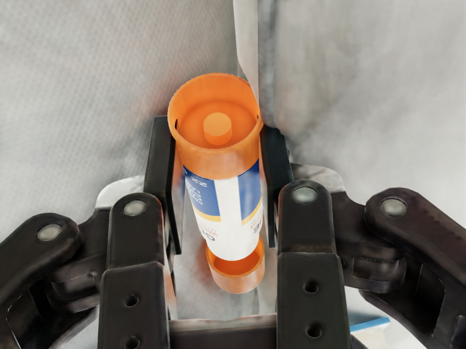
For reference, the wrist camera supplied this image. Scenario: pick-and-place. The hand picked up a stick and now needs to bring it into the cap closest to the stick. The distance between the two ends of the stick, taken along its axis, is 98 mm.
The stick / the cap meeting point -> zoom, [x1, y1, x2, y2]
[150, 90, 380, 320]
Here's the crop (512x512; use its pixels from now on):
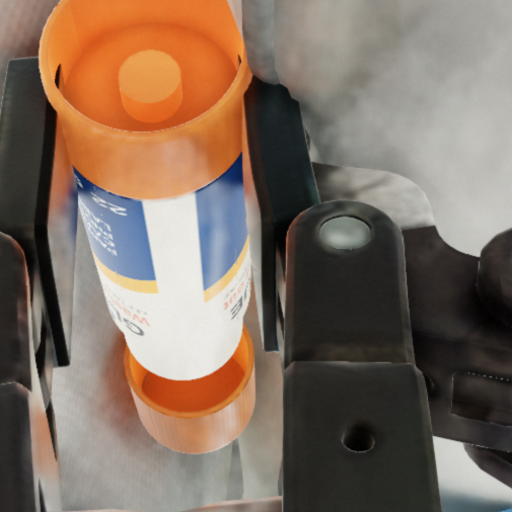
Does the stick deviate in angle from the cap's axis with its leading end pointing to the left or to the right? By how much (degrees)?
Left, 1°
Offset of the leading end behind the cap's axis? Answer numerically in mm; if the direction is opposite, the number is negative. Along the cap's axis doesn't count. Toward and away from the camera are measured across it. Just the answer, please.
+2
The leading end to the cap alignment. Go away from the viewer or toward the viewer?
Toward
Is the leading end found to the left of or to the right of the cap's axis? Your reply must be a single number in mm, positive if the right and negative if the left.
0
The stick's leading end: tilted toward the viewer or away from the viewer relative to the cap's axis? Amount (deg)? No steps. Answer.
Away, 4°
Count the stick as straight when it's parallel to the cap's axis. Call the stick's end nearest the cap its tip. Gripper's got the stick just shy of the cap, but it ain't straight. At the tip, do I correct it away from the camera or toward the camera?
Toward
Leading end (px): x=183, y=322
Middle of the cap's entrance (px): x=188, y=355
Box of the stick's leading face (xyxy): [123, 268, 242, 380]
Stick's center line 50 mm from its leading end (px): x=168, y=213
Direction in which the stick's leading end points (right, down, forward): [0.05, 0.45, 0.89]
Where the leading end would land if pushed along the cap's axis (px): x=187, y=348
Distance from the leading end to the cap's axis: 2 mm
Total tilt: 5°
